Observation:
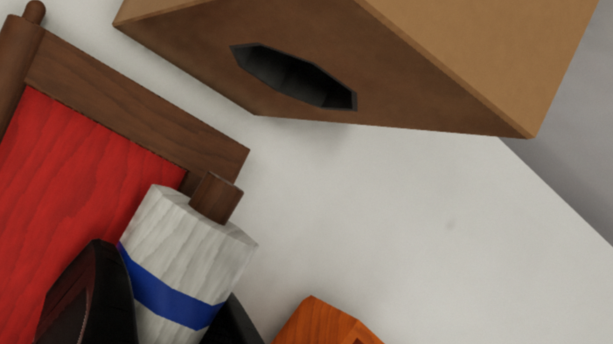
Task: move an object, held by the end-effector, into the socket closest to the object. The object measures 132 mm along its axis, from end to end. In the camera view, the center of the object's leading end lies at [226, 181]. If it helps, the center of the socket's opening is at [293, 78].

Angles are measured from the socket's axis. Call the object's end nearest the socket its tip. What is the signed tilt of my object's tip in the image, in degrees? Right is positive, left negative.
4.7°
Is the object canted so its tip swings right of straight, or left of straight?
Right
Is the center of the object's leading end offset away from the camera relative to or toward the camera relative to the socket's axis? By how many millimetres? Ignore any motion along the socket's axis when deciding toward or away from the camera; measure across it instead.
toward, 3.7 mm
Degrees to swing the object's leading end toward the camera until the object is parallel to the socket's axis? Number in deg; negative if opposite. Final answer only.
-8.9
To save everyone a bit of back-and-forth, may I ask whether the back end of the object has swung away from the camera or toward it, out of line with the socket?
Away
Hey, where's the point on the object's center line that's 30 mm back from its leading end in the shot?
[153, 302]
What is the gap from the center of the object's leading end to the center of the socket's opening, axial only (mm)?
26.6 mm
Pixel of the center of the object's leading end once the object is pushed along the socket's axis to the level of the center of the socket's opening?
[282, 67]
